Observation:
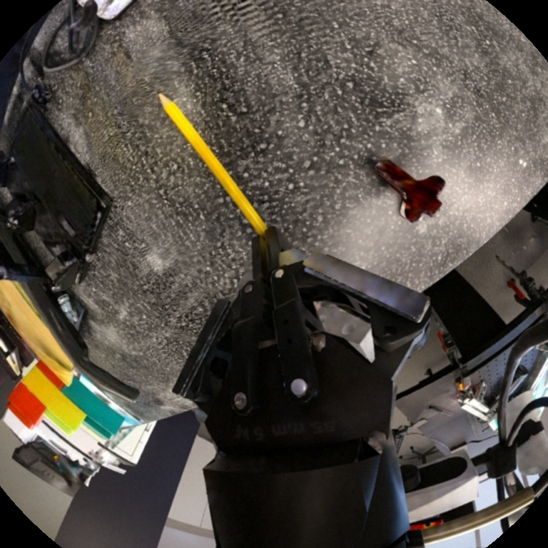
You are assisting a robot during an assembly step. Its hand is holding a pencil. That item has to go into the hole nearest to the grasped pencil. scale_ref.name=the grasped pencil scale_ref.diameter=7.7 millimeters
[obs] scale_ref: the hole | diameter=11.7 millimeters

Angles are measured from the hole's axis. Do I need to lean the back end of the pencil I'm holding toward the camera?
No.

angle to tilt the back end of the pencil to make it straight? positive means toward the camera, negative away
-9°

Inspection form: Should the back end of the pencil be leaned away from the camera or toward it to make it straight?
The back end should be leaned 9° away from the camera.

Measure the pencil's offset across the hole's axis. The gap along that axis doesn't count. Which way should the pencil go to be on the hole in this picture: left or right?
left

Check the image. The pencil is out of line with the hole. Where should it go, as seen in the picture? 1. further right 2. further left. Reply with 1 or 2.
2

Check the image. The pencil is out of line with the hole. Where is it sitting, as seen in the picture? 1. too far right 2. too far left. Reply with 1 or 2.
1

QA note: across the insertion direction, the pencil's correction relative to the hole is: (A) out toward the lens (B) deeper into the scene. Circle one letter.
B

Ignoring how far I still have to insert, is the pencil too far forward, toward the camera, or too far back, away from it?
It's too far forward.
